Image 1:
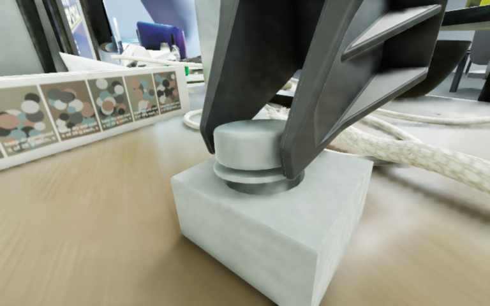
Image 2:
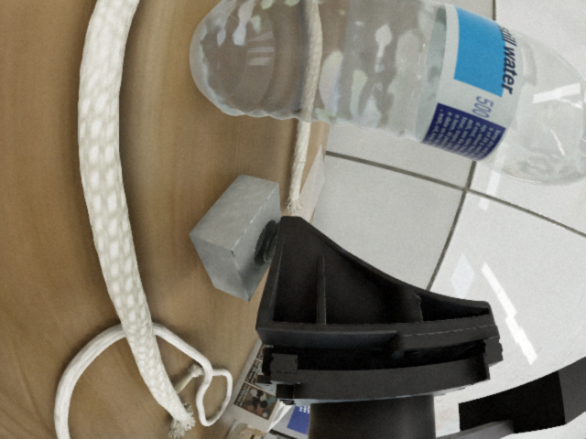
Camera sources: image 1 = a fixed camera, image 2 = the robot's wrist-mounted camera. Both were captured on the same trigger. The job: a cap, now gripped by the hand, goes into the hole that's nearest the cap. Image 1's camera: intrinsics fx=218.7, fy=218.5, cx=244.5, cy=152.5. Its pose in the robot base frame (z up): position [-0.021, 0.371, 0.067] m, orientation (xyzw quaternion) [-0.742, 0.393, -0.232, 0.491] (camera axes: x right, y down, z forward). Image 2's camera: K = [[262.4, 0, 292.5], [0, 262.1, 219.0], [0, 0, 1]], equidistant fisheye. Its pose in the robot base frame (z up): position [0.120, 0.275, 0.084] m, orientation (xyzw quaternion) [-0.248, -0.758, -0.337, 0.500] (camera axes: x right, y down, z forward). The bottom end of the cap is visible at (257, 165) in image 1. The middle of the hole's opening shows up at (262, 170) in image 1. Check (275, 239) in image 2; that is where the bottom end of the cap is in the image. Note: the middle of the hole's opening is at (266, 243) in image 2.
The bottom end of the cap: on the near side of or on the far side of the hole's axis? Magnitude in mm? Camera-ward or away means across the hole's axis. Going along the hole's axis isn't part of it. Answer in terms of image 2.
far side, 2 mm
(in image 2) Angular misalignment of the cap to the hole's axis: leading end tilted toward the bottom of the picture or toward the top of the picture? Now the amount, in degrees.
up, 7°
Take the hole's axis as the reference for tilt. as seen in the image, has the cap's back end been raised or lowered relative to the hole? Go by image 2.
it's been lowered.
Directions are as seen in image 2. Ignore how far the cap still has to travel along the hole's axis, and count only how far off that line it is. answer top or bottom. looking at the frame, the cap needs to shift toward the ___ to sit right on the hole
bottom
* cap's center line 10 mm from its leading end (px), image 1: (256, 137)
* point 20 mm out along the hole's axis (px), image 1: (262, 118)
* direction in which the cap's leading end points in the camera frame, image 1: [0.05, 0.96, 0.29]
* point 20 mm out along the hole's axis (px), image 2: (295, 253)
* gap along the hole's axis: 5 mm
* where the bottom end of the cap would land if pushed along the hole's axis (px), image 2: (269, 237)
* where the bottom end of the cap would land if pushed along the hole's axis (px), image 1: (258, 176)
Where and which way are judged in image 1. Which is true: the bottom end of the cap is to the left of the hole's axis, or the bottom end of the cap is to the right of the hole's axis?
left
